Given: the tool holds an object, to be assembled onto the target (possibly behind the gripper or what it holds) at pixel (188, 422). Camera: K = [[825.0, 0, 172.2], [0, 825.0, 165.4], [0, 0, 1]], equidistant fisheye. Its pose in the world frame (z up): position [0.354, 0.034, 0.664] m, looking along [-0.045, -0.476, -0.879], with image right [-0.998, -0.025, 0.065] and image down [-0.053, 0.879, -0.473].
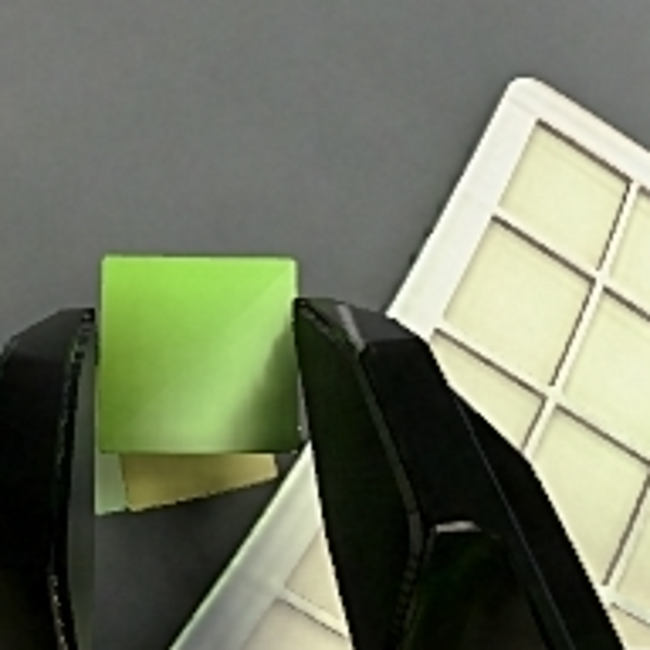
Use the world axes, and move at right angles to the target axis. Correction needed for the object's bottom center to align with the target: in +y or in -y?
+y

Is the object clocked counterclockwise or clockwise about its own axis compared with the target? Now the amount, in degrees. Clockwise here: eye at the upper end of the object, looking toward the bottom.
Clockwise, 13°

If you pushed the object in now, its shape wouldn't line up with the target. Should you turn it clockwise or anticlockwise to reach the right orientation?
Turn it anticlockwise.

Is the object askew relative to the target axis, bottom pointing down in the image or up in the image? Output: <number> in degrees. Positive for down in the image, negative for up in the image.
-8

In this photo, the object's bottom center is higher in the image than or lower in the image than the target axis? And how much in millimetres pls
Higher, 2.3 mm

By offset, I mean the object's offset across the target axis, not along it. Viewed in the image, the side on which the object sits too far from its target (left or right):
Left

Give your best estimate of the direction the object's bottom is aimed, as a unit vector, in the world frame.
[-0.02, -0.15, -0.99]

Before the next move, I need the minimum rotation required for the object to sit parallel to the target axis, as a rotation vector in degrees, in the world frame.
[8, -1, 0]

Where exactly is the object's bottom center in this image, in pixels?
(198, 356)

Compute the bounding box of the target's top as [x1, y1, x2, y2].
[99, 337, 279, 510]

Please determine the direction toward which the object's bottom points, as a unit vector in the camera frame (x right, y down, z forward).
[-0.04, 0.34, 0.94]

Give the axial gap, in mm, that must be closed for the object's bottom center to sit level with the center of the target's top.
Unclear from nearly end-on: probably 32 to 48 mm. A side view would settle it.

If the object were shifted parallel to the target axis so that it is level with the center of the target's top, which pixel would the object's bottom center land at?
(178, 409)
